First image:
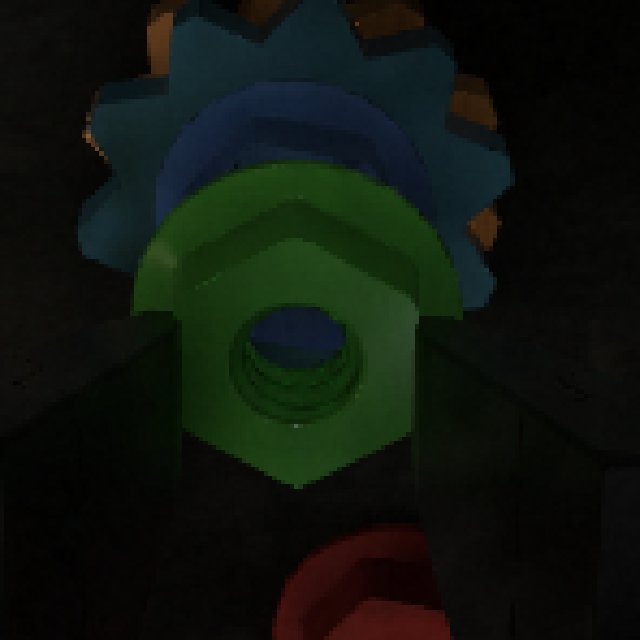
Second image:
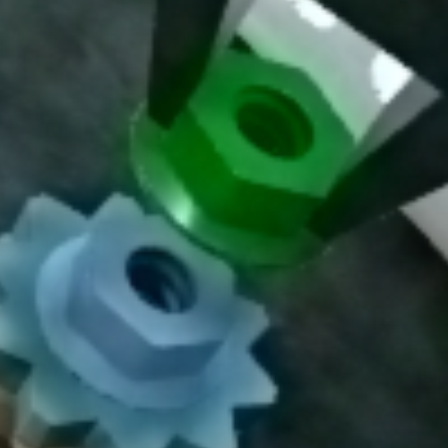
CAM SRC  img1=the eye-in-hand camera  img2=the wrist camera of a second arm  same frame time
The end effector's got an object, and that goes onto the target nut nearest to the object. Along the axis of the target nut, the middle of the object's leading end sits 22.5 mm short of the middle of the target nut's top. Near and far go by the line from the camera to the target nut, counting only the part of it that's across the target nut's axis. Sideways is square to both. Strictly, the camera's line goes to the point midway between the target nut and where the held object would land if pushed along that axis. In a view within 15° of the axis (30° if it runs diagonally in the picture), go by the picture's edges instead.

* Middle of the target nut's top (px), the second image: (163, 278)
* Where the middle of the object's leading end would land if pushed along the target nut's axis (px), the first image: (294, 227)
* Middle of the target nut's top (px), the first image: (293, 251)
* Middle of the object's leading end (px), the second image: (236, 176)
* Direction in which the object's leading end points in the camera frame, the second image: [-0.41, 0.45, 0.79]
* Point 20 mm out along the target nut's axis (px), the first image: (294, 325)
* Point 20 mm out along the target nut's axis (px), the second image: (220, 198)

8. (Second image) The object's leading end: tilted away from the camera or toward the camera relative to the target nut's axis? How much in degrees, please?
1.2° away

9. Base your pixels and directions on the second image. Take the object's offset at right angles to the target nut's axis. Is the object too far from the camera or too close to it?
Too far from the camera, by 2.9 mm.

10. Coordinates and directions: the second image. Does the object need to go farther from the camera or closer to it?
Closer to the camera, by 2.9 mm.
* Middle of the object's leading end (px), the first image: (296, 309)
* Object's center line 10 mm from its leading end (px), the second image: (266, 132)
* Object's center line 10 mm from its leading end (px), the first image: (295, 354)
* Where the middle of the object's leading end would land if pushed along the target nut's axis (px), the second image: (171, 268)

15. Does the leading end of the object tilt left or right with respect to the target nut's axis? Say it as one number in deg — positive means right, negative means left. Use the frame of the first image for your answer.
0.7
